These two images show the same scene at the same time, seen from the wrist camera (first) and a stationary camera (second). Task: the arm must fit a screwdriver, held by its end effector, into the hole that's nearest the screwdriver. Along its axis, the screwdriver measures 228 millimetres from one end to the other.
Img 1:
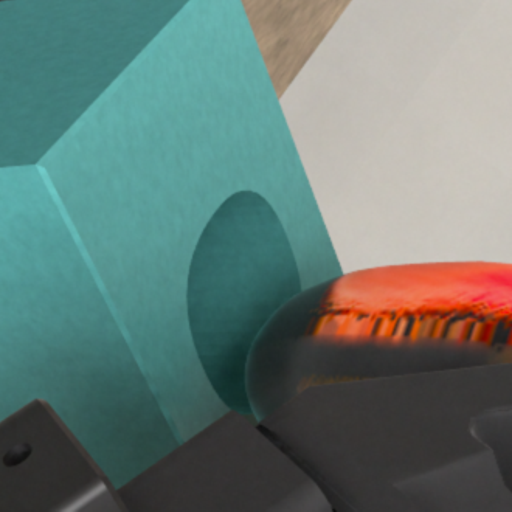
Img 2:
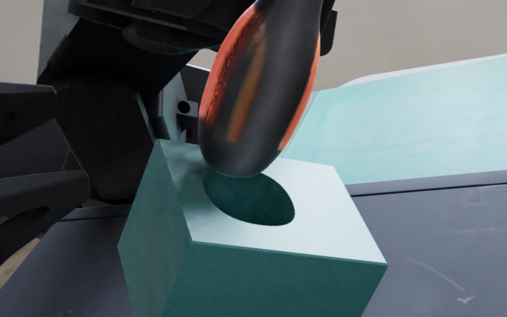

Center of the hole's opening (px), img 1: (249, 301)
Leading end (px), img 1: (274, 372)
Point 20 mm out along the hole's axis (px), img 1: (368, 298)
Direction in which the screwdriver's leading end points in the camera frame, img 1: [-0.83, 0.01, 0.55]
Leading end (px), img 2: (226, 167)
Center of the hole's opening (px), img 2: (248, 194)
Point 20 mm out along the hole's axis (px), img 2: (269, 145)
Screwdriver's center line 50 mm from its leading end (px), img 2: (279, 30)
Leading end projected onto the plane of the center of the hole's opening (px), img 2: (222, 178)
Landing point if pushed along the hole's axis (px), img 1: (247, 372)
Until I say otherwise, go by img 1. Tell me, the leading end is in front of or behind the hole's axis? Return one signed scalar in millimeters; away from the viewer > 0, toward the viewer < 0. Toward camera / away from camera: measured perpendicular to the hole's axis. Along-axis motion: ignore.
-1
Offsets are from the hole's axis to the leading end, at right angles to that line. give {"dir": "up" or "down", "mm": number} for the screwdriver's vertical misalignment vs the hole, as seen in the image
{"dir": "down", "mm": 11}
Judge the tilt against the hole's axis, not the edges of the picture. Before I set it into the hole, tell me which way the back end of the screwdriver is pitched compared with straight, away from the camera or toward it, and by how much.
Toward the camera by 6°
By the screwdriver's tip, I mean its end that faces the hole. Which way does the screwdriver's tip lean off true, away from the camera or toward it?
Away
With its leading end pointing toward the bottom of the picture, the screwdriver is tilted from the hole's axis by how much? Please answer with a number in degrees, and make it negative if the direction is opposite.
-3
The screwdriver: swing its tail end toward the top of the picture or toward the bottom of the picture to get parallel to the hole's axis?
Up
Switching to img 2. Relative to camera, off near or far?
Far
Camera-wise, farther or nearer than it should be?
Farther
